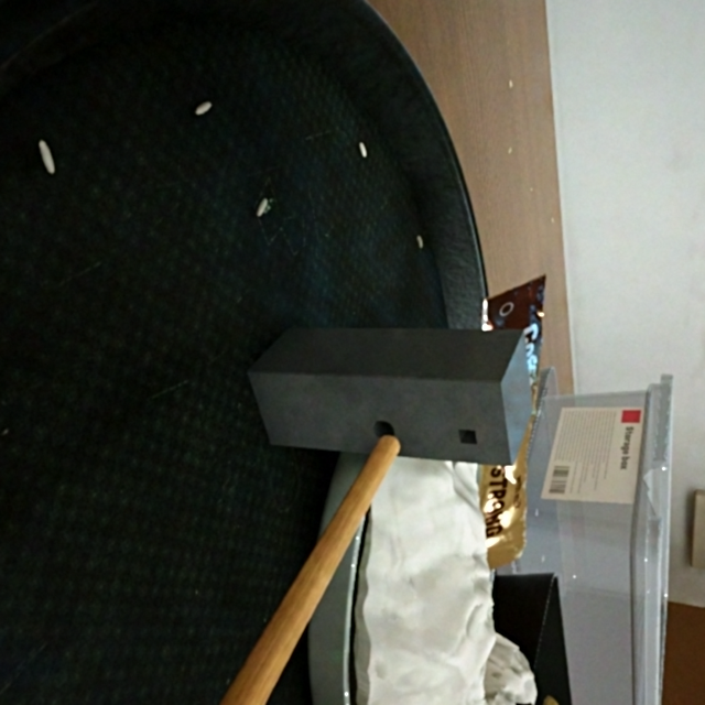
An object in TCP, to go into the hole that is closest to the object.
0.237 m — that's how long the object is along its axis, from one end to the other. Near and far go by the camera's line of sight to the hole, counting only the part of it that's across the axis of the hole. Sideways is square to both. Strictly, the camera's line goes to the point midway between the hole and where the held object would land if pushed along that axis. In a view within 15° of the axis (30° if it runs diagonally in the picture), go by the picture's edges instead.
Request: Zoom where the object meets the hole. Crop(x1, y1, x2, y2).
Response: crop(330, 370, 480, 520)
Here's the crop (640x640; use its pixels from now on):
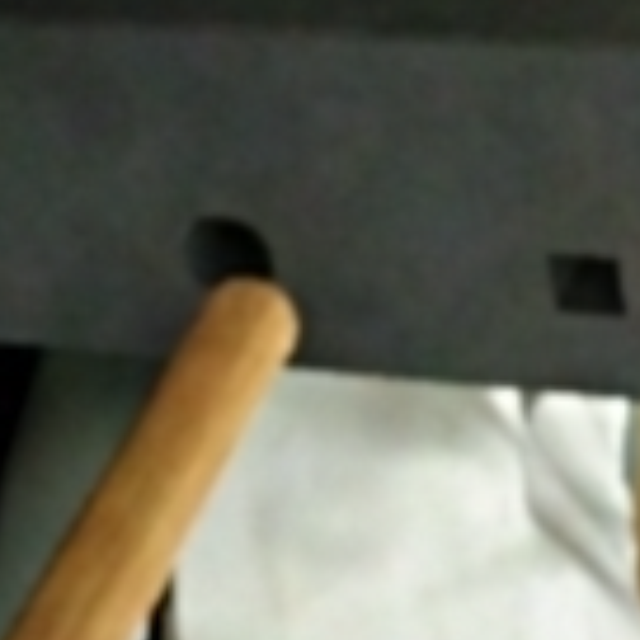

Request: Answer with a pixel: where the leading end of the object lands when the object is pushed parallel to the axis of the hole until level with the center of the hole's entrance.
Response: [311, 216]

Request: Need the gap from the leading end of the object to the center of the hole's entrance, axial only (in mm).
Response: 9.1

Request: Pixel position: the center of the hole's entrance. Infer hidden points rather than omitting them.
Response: [227, 256]

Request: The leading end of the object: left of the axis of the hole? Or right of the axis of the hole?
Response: right

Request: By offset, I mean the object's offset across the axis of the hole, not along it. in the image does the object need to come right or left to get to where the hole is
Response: left

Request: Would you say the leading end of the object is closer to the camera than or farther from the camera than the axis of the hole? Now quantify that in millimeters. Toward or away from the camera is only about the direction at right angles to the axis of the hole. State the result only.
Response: 6.6 mm closer

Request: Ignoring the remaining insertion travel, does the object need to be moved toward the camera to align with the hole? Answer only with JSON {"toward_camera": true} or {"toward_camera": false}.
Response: {"toward_camera": false}

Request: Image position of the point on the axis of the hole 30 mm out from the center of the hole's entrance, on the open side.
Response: [30, 577]

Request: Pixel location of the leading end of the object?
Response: [258, 306]

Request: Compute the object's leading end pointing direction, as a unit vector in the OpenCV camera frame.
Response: [0.39, -0.51, 0.76]

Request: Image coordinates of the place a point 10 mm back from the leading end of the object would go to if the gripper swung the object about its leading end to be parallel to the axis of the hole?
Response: [196, 413]

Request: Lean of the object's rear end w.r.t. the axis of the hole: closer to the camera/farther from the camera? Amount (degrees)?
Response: 0.2° farther
